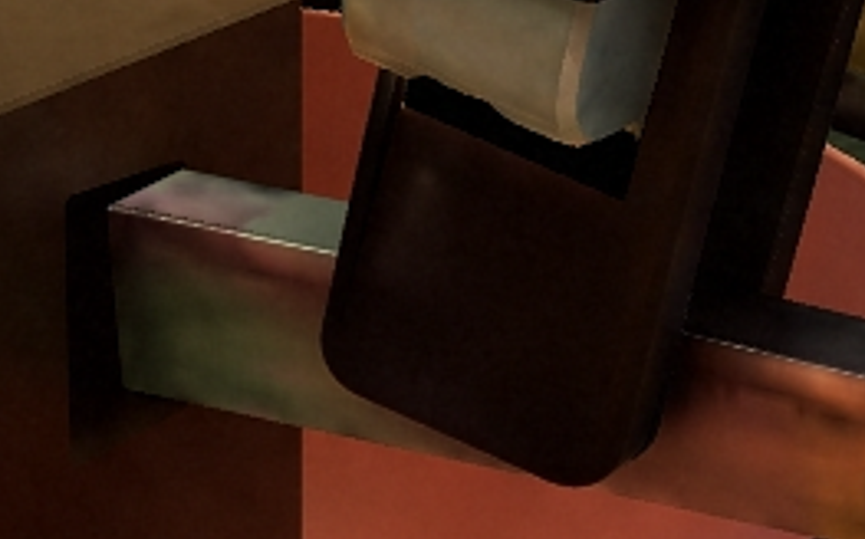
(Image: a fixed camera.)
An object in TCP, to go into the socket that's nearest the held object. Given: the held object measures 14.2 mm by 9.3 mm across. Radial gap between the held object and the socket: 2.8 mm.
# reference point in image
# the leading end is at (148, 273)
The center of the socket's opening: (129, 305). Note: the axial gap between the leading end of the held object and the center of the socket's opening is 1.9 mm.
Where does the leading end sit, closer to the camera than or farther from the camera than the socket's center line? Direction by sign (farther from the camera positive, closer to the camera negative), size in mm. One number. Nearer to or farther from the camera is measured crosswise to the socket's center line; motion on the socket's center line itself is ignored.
-2
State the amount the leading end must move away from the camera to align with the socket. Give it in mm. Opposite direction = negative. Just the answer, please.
2
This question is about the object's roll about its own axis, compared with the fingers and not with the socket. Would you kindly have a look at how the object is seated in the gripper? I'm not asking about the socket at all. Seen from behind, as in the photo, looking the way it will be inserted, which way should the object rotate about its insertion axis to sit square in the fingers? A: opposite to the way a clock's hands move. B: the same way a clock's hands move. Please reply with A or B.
B
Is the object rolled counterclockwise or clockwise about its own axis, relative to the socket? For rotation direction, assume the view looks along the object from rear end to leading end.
Counterclockwise
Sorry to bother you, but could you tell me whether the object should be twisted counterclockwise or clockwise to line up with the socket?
Clockwise
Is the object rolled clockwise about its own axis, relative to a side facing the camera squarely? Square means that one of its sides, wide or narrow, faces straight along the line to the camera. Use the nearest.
No
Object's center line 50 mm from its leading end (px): (804, 415)
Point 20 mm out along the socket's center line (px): (381, 355)
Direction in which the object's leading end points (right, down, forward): [-0.93, -0.19, 0.32]
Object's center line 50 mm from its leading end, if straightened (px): (809, 401)
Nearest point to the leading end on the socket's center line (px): (153, 310)
